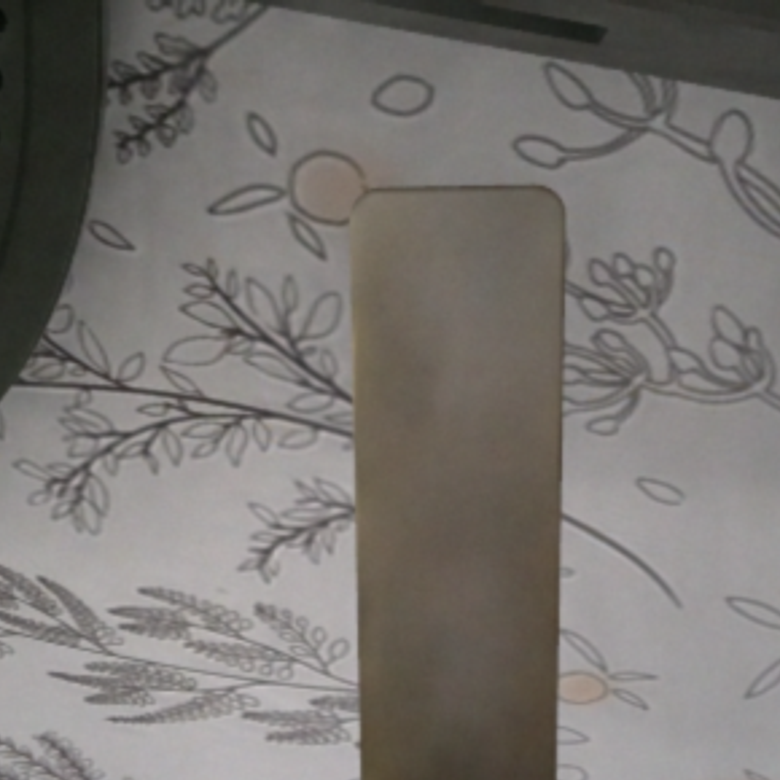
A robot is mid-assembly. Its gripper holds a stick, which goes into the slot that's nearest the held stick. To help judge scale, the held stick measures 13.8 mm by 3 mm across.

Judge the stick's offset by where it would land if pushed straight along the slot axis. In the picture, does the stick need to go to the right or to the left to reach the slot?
It needs to go to the left.
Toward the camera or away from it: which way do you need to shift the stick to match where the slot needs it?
Toward
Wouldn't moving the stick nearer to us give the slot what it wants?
Yes
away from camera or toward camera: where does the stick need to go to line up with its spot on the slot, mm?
toward camera, 2.7 mm
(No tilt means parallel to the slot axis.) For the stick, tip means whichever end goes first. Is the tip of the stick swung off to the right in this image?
No.
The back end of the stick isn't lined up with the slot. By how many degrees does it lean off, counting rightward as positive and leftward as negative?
+11°
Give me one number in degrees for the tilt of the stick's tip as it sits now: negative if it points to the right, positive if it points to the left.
+11°
